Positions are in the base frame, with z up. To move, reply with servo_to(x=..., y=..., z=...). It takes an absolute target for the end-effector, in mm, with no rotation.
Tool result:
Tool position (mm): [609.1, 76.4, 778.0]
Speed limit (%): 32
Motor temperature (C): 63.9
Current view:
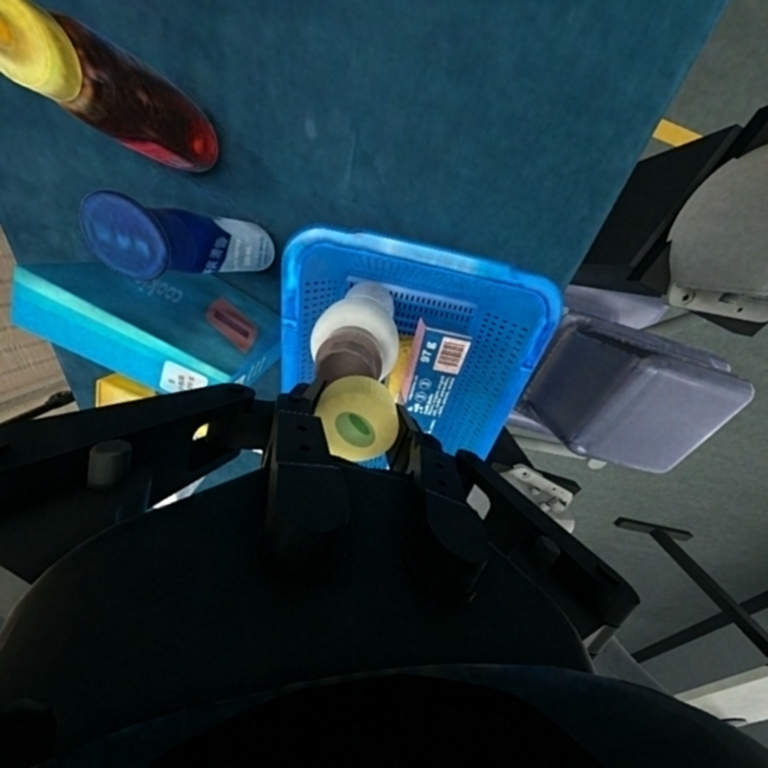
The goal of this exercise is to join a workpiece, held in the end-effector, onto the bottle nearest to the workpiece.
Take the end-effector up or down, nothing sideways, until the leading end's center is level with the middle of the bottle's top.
servo_to(x=609.1, y=76.4, z=762.6)
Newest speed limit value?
32%
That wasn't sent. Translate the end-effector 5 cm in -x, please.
servo_to(x=559.1, y=76.4, z=778.0)
